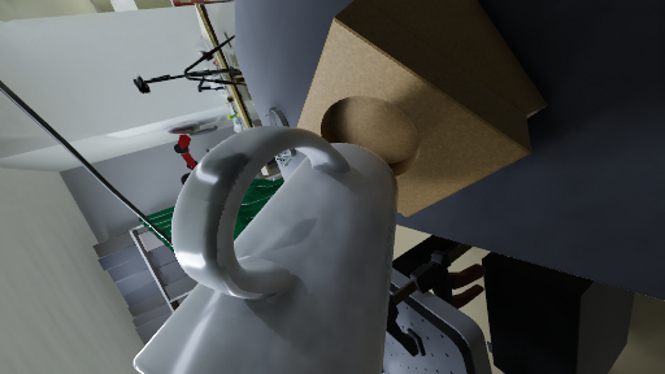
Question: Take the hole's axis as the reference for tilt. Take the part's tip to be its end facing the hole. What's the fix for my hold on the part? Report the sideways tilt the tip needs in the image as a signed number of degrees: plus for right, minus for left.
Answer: 2°
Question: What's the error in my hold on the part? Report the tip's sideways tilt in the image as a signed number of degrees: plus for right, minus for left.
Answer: -2°
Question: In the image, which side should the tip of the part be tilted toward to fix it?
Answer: Right
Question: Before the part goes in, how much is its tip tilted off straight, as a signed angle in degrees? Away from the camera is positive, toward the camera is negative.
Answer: +11°
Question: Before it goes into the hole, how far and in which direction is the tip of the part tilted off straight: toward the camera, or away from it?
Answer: 11° away from the camera
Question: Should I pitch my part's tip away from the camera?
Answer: No.
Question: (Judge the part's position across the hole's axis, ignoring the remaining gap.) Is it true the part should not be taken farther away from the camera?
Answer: Yes
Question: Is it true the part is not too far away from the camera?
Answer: No
